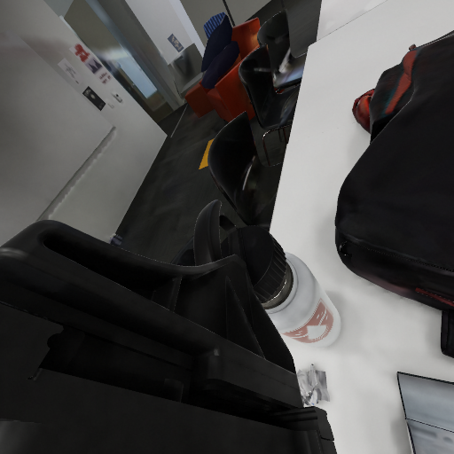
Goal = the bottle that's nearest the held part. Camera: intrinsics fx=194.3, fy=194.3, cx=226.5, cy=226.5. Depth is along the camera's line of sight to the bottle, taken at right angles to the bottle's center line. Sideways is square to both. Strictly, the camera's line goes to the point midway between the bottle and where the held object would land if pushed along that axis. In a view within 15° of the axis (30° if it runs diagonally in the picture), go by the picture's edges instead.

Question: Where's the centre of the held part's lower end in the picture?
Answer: (252, 269)
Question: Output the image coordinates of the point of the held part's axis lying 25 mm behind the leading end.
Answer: (236, 256)
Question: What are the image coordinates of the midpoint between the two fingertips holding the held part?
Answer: (228, 264)
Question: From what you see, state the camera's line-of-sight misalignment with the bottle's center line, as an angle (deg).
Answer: 32
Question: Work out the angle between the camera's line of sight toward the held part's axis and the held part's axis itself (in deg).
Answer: 43
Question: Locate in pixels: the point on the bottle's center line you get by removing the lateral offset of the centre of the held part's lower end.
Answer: (248, 265)
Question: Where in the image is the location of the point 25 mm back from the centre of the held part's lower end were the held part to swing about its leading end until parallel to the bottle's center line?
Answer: (239, 258)
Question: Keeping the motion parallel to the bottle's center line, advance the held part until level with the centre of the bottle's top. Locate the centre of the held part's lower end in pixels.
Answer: (264, 279)
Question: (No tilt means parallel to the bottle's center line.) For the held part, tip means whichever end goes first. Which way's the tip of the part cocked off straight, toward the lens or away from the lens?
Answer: Toward
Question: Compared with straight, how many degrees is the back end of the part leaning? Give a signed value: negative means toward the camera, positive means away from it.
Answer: +9°
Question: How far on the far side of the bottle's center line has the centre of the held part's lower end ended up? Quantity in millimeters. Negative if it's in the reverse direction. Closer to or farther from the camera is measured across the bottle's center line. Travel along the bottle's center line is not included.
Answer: -6.7
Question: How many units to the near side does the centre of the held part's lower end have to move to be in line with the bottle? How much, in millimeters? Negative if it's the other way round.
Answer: -6.7
